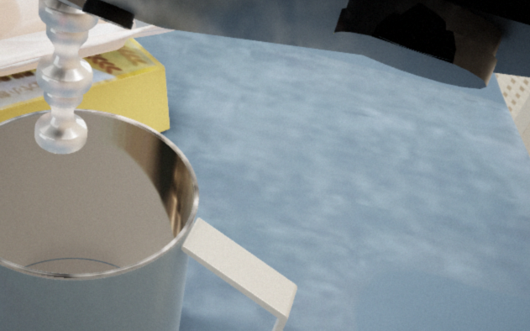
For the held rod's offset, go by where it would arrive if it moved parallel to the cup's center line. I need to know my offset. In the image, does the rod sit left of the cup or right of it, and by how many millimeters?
Left of it, 4.9 mm
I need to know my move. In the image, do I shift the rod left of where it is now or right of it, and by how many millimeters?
Right of it, 4.9 mm
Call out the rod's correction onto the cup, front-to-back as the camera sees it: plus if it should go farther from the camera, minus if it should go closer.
+9.9 mm
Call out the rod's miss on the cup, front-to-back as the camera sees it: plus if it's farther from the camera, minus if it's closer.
-9.9 mm
